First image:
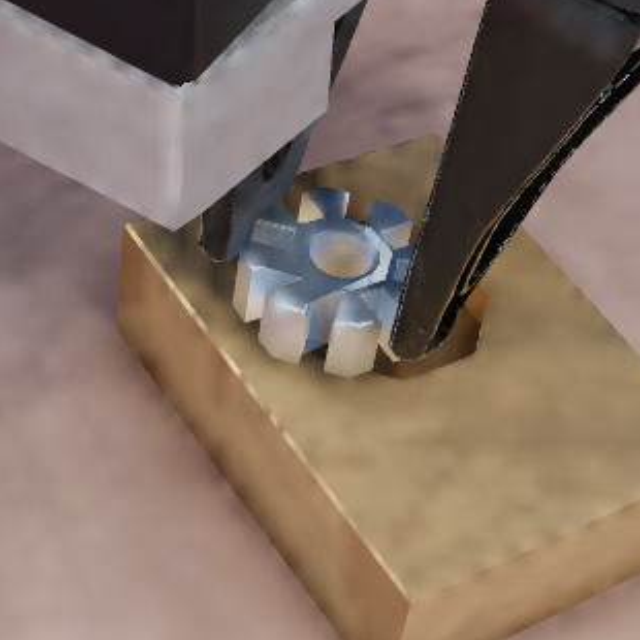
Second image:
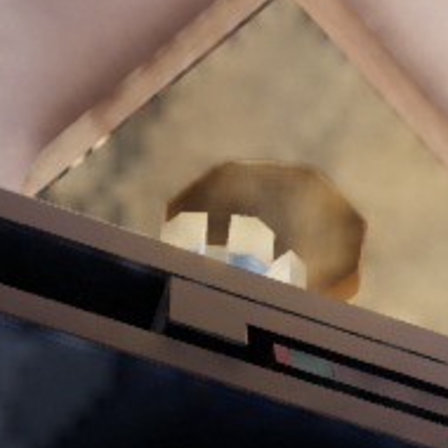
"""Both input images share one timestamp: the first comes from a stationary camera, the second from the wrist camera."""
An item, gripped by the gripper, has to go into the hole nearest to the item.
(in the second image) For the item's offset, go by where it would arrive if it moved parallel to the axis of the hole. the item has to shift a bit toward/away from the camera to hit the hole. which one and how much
toward, 7.6 mm
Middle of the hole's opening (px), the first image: (382, 297)
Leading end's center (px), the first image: (331, 306)
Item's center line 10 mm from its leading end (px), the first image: (340, 262)
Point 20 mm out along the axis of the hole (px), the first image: (401, 209)
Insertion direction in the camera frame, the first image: [-0.21, 0.65, 0.73]
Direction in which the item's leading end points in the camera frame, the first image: [-0.22, 0.64, 0.73]
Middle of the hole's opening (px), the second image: (261, 250)
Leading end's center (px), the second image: (216, 287)
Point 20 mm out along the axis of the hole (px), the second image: (254, 320)
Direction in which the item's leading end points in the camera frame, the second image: [0.07, -0.48, 0.88]
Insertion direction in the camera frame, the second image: [0.07, -0.47, 0.88]
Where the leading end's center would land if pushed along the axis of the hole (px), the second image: (217, 280)
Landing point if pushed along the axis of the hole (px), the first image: (330, 314)
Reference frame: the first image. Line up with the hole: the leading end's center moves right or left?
Right
